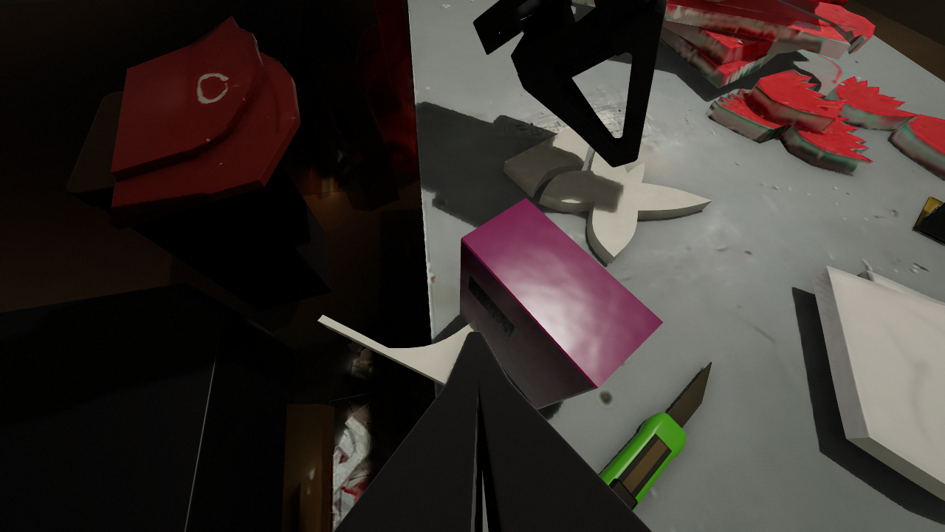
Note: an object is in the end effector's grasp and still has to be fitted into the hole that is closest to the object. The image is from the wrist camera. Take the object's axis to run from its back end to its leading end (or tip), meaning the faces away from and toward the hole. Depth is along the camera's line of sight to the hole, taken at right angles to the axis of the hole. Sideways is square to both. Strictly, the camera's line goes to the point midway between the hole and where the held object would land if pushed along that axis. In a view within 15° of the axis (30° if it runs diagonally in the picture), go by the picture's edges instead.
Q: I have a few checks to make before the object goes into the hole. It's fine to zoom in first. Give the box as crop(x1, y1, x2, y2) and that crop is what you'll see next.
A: crop(430, 240, 580, 390)
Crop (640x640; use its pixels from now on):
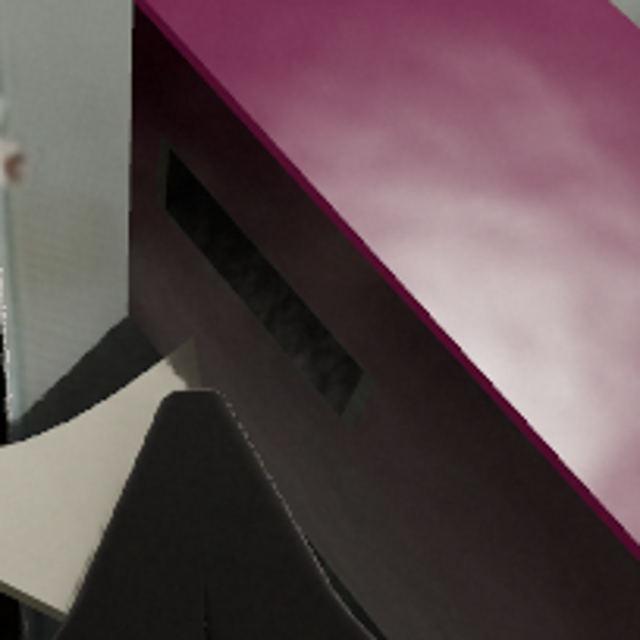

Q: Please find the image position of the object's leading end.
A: (194, 352)

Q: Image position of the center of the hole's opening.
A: (255, 283)

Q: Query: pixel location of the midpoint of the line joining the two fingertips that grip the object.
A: (195, 445)

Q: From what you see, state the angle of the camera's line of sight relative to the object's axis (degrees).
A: 73 degrees

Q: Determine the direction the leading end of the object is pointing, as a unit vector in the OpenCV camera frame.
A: [0.42, -0.80, 0.44]

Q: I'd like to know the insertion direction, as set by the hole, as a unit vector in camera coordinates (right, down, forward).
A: [0.78, -0.52, 0.33]

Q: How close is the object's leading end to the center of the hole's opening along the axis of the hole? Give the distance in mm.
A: 6.0 mm

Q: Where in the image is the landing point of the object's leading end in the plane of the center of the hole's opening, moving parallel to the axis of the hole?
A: (243, 315)

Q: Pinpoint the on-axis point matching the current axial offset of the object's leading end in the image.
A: (203, 322)

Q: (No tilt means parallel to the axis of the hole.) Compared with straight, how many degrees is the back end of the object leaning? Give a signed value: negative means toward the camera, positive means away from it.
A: -5°

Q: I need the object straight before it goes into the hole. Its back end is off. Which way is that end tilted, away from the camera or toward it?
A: Toward the camera.

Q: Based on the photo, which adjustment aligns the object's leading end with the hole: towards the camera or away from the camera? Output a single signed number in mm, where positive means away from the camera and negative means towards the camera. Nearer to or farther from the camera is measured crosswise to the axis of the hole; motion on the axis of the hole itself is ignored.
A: -9.0

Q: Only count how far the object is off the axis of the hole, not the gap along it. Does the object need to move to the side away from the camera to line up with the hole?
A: No

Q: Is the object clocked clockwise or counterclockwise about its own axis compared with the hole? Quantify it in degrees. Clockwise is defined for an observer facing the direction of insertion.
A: counterclockwise, 3 degrees

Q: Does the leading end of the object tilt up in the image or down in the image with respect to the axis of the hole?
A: up

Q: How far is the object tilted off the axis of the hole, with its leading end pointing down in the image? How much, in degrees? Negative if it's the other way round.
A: -27

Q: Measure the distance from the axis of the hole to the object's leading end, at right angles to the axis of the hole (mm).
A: 9.2 mm
